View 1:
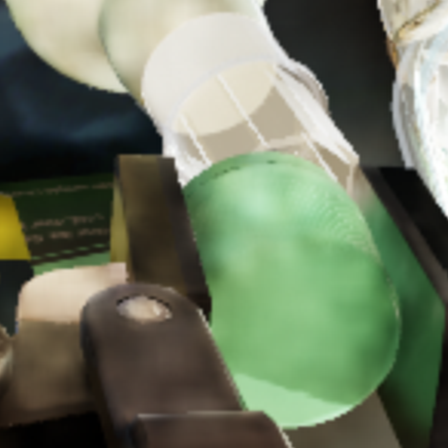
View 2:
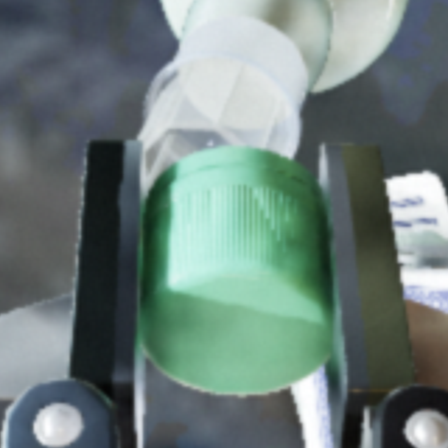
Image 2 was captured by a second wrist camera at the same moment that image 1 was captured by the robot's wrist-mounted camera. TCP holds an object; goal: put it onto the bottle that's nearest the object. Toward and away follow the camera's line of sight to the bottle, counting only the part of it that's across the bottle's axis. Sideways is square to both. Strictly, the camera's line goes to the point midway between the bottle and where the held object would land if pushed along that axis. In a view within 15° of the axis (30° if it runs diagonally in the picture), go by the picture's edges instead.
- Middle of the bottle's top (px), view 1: (288, 196)
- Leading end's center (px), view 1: (259, 240)
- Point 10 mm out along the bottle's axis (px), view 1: (320, 244)
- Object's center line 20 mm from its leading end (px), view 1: (289, 332)
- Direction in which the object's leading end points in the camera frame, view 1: [0.03, -0.31, 0.95]
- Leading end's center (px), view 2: (235, 212)
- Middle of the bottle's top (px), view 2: (198, 178)
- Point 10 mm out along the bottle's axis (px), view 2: (180, 220)
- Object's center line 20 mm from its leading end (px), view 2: (238, 331)
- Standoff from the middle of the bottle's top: 7 mm
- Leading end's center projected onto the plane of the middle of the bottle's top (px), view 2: (246, 181)
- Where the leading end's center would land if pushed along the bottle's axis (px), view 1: (238, 205)
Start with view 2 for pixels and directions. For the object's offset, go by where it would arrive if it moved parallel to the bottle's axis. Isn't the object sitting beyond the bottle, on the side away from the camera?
No
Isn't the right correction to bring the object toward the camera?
No
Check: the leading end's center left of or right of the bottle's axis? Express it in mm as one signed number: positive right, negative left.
+6
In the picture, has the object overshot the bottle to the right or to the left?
It has overshot to the right.
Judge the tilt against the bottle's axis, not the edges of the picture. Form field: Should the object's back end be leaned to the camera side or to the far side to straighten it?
The back end should be leaned 5° to the camera side.
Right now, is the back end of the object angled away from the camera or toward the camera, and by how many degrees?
Away from the camera, 5 degrees
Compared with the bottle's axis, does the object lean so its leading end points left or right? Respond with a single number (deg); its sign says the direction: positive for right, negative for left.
-15
